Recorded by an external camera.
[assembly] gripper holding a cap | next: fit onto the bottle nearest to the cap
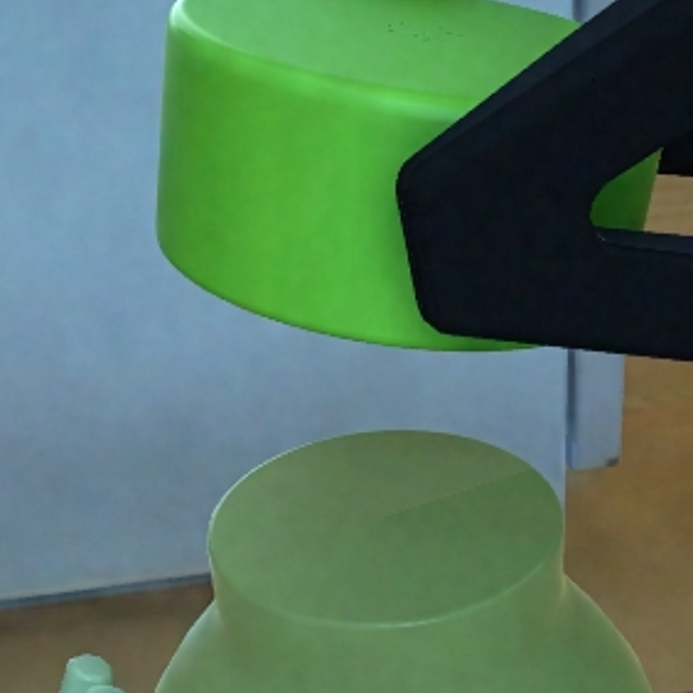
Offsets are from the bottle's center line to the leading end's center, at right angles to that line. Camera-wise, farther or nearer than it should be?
Nearer

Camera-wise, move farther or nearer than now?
Farther

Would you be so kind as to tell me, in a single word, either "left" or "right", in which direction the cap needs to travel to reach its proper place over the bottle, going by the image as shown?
left

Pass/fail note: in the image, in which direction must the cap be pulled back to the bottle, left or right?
Left

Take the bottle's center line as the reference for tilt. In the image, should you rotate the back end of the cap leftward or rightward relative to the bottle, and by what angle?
Leftward, 11°

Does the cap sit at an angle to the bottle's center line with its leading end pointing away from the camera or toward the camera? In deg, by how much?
5° toward

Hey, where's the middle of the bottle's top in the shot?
(384, 516)

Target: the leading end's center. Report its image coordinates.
(393, 259)

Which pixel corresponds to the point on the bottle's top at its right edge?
(564, 505)

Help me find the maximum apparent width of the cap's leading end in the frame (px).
477

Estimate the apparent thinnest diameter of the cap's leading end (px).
159

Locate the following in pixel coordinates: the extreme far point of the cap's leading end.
(384, 187)

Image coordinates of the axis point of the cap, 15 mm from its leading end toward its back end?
(414, 108)

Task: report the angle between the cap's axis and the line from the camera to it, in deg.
71

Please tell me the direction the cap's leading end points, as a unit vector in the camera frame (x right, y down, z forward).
[-0.13, 0.82, 0.56]

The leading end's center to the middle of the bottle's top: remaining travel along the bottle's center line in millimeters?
31.9 mm

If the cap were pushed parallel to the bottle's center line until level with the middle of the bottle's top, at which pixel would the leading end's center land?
(408, 522)
